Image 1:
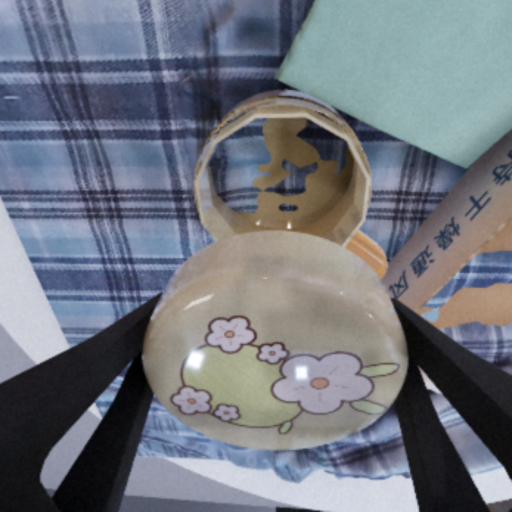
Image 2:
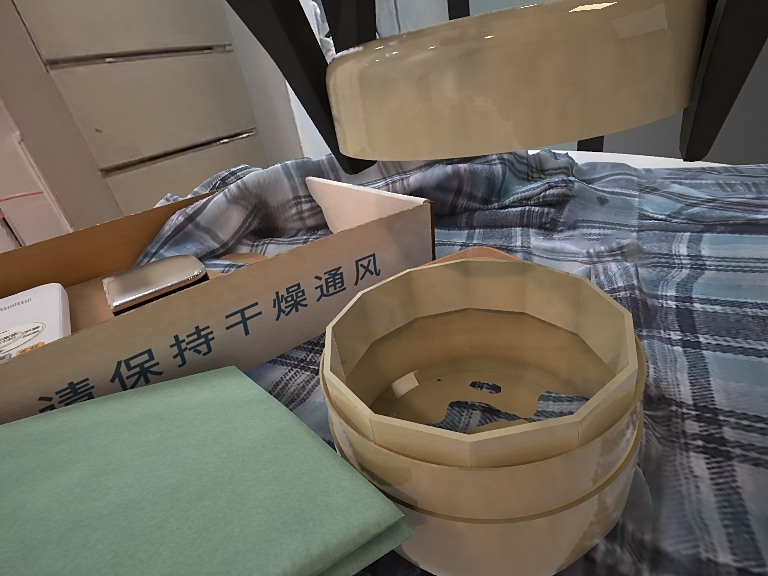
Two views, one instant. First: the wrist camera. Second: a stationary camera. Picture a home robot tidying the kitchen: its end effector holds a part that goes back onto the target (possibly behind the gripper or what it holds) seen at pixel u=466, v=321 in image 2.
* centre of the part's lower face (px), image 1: (275, 329)
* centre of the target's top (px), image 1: (282, 201)
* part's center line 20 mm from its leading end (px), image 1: (273, 387)
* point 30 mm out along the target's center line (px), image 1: (281, 243)
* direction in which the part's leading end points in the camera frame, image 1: [0.02, -0.47, 0.88]
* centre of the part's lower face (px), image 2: (494, 119)
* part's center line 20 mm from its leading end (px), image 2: (491, 19)
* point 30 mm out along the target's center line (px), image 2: (456, 194)
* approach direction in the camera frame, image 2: [0.16, 0.87, 0.46]
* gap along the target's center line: 39.6 mm
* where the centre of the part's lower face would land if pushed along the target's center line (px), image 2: (499, 269)
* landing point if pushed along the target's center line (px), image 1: (277, 258)

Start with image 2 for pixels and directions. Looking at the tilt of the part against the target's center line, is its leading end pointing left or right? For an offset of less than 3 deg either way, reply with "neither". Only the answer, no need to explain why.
neither

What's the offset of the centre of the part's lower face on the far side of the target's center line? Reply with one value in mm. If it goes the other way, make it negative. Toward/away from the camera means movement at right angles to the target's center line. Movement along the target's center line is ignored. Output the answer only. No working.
25.8

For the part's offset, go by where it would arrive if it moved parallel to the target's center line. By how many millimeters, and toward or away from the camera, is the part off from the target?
25.8 mm away from the camera.

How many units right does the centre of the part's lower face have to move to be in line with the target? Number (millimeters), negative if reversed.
-9.0

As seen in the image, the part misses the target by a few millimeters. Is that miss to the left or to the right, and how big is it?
To the right, 9.0 mm

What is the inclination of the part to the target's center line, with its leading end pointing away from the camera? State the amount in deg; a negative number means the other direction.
1
